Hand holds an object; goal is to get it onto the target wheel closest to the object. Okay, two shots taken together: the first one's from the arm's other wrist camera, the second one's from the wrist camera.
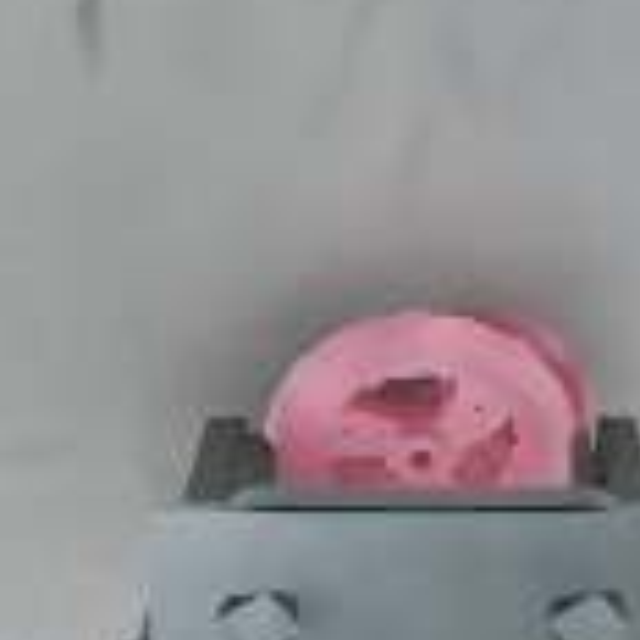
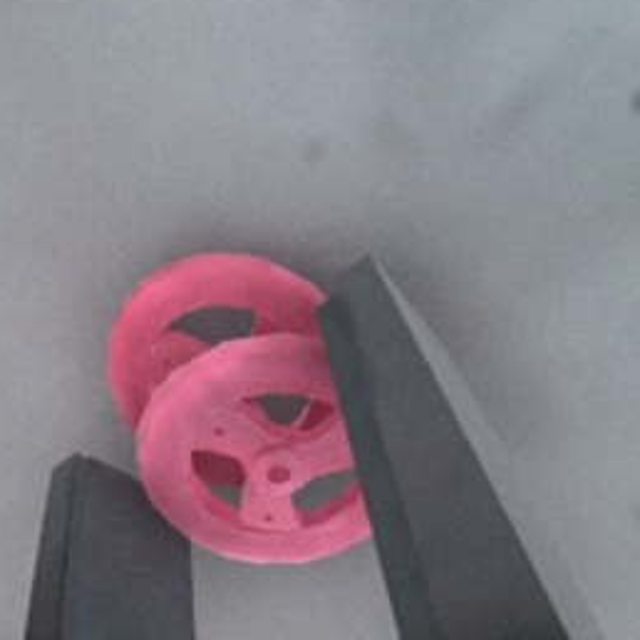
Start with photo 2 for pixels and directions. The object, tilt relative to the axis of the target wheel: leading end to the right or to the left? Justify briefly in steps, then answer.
Leading end at (277, 445)
10 mm back along its center line: (280, 507)
If it were straight, that would be at (263, 499)
The difference has a component of 19.0 px to the right
At about 10.02 px/mm, that's 19.0 / 10.02 = 1.9 mm
Its tail end leans asin(1.9 / 10) = 11° that way, so its leading end points to the left
Final answer: left

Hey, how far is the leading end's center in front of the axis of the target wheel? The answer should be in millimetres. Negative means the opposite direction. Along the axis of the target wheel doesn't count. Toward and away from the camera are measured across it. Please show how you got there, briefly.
Photo 2: leading end at (277, 445), target wheel at (226, 388)
Photo 1: leading end at (421, 427), target wheel at (445, 433)
Let g be the gap along the axis, d the offset away from photo 2's camera, and s the offset to the right in photo 2
s ≈ 7.5 mm
In photo 2 it looks 3.6 mm out along the axis: 0.52 g + 0.85 d - 0.07 s = 3.6
In photo 1 it looks -0.8 mm out along the axis: 0.77 g - 0.33 d - 0.54 s = -0.8
Solving: g = 5.0 mm, d = 1.8 mm
Final answer: -1.8

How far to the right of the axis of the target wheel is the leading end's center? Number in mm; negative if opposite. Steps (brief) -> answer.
Leading end at (277, 445), target wheel at (226, 388)
Gap along the axis ≈ 5.0 mm
Pushed straight on, it lands at (283, 422)
Its miss has a component of 64.9 px to the right
Scale that way ≈ 8.65 px/mm
Offset = 64.9 / 8.65 = 7.5 mm
Final answer: +7.5

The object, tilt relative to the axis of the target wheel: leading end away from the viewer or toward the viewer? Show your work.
Leading end at (277, 445)
10 mm back along its center line: (280, 507)
If it were straight, that would be at (263, 499)
The difference has a component of 3.9 px away from the viewer
At about 7.83 px/mm, that's 3.9 / 7.83 = 0.5 mm
Its tail end leans asin(0.5 / 10) = 3° that way, so its leading end points toward the viewer
Final answer: toward

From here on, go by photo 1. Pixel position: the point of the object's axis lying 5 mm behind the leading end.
(421, 460)

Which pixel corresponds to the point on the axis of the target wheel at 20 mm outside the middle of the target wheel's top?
(460, 589)

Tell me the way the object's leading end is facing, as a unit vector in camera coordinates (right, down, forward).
[0.04, -0.38, 0.93]

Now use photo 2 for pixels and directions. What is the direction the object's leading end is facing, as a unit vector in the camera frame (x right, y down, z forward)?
[-0.08, -0.47, 0.88]

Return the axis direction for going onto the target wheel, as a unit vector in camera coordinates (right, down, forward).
[0.08, -0.37, 0.93]

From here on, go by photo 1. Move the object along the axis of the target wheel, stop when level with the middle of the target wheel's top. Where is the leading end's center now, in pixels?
(418, 389)
